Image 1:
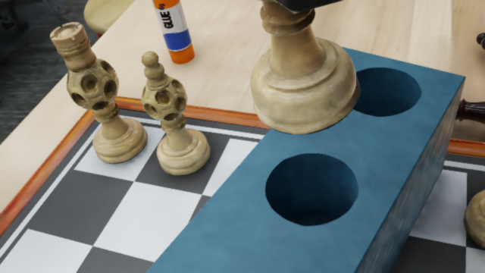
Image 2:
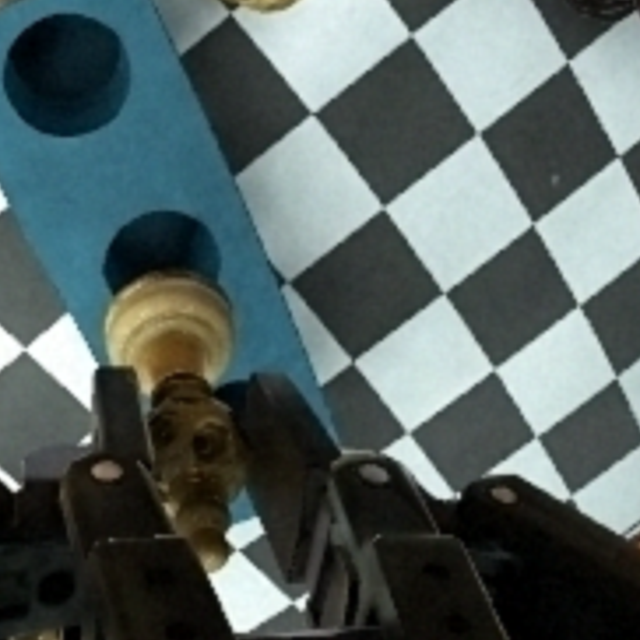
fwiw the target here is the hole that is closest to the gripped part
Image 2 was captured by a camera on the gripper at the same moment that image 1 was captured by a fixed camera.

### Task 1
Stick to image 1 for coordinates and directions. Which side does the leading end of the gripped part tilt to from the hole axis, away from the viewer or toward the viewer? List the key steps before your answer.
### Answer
Leading end at (305, 96)
20 mm back along its center line: (293, 36)
If it were straight, that would be at (301, 32)
The difference has a component of 3.2 px toward the viewer
At about 2.29 px/mm, that's 3.2 / 2.29 = 1.4 mm
Its tail end leans asin(1.4 / 20) = 4° that way, so its leading end points away from the viewer
Final answer: away
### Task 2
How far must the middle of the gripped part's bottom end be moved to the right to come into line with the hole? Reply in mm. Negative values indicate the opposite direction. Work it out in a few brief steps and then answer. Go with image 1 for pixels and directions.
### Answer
Leading end at (305, 96), hole at (311, 186)
Gap along the axis ≈ 35.5 mm
Pushed straight in, it lands at (311, 179)
Its miss has a component of 1.2 px to the right
Scale that way ≈ 3.11 px/mm
Offset = 1.2 / 3.11 = 0.4 mm
Final answer: -0.4
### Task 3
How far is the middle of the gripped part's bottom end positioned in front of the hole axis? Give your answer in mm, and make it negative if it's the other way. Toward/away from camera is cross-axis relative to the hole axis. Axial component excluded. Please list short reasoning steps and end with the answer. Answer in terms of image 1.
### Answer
Image 1: leading end at (305, 96), hole at (311, 186)
Image 2: leading end at (169, 324), hole at (162, 266)
Let g be the gap along the axis, d the offset away from image 1's camera, and s the offset to the right in image 1
s ≈ 0.4 mm
In image 1 it looks 24.3 mm out along the axis: 0.62 g + 0.79 d = 24.3
In image 2 it looks 12.4 mm out along the axis: 0.41 g - 0.67 d - 0.62 s = 12.4
Solving: g = 35.5 mm, d = 2.9 mm
Final answer: -2.9
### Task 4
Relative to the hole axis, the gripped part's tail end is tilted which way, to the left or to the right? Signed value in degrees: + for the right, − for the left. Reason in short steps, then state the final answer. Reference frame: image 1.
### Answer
Leading end at (305, 96)
20 mm back along its center line: (293, 36)
If it were straight, that would be at (301, 32)
The difference has a component of 8.4 px to the left
At about 4.24 px/mm, that's 8.4 / 4.24 = 2.0 mm
Its tail end leans asin(2.0 / 20) = 6° that way, so its leading end points to the right
Final answer: -6
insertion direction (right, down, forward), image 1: [0.15, 0.70, 0.70]
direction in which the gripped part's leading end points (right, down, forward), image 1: [0.26, 0.64, 0.73]
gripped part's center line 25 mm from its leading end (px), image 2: (183, 396)
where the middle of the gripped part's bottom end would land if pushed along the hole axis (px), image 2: (153, 258)
